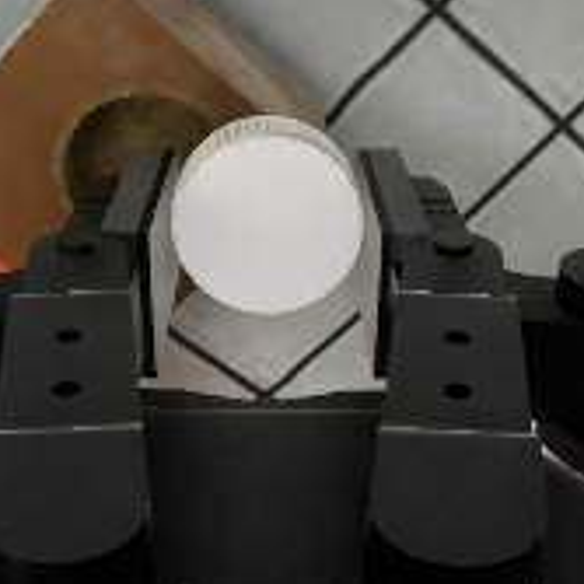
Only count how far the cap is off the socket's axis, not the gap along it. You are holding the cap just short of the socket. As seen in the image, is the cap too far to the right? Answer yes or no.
Yes
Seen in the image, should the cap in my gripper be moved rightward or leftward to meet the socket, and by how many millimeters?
Leftward, 21 mm
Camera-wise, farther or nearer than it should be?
Nearer
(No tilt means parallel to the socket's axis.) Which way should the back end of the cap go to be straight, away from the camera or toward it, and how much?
Away from the camera, 12 degrees.
